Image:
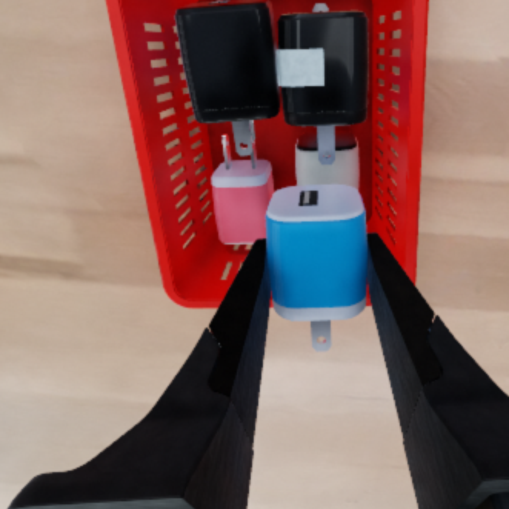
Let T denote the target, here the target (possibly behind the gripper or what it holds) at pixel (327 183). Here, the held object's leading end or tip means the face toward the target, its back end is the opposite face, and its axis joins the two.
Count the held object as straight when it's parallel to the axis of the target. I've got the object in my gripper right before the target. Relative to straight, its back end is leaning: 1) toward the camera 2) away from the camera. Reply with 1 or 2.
1

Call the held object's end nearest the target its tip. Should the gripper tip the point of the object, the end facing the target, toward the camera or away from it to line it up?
Toward the camera

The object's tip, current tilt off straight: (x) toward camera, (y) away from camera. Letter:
y

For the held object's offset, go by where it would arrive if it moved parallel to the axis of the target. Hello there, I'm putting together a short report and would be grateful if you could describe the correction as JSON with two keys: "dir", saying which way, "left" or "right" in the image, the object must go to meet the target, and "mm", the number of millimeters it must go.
{"dir": "right", "mm": 3}
